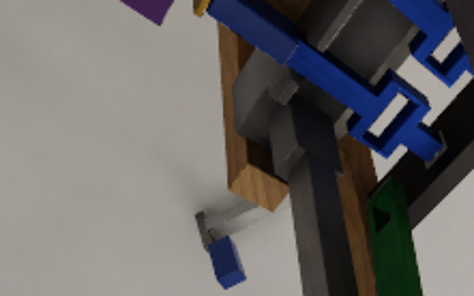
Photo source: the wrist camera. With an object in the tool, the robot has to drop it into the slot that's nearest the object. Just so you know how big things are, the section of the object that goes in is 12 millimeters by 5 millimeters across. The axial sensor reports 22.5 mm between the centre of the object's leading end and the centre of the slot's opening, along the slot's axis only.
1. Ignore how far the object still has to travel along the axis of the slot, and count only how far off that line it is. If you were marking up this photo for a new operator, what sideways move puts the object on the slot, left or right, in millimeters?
Right, 6.8 mm

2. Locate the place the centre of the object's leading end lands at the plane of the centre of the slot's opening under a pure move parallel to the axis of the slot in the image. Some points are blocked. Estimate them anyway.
[372, 140]

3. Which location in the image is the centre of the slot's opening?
[389, 121]

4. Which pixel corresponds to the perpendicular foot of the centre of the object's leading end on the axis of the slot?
[402, 168]

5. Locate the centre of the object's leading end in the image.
[383, 187]

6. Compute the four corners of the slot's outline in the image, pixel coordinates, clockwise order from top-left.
[399, 92], [416, 106], [380, 148], [363, 136]

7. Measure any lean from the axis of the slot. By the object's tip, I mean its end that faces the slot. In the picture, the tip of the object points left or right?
right

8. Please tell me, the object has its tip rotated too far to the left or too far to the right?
Too far to the right.

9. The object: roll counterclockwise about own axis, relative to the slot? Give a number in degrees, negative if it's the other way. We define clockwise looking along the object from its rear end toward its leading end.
0.0

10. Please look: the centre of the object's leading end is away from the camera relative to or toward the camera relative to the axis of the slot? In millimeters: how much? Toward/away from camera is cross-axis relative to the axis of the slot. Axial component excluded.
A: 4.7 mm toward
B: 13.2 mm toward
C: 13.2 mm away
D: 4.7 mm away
D

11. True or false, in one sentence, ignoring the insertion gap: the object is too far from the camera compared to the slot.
True, it is too far from the camera.

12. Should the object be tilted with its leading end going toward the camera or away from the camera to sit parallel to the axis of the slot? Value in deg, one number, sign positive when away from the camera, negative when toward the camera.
-2.7

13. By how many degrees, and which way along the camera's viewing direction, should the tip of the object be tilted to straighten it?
2.7° toward the camera
